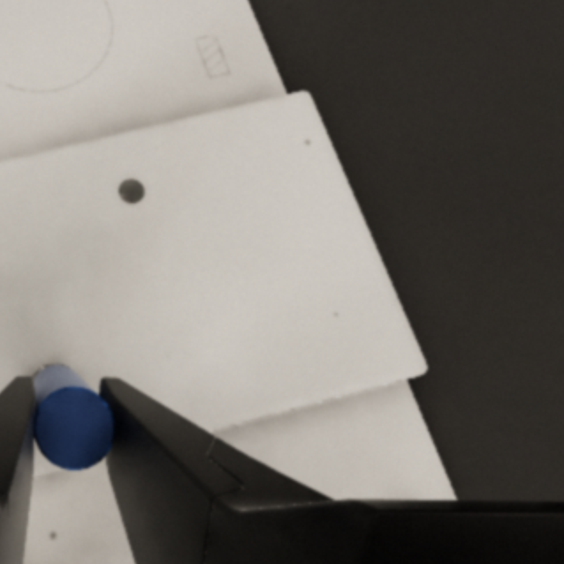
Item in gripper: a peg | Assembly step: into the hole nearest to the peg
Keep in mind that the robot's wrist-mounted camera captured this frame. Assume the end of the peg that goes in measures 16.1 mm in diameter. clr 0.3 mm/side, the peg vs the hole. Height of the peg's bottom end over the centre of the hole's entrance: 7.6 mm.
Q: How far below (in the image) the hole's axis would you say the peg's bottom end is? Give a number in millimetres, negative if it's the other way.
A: 0.1
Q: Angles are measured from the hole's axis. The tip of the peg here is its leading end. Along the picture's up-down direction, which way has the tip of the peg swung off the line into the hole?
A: Upward
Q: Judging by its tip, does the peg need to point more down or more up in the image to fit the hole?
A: down
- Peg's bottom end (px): (57, 391)
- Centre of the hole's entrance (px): (55, 389)
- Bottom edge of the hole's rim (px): (55, 417)
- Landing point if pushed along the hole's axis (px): (55, 390)
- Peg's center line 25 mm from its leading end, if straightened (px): (64, 395)
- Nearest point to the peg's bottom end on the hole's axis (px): (57, 390)
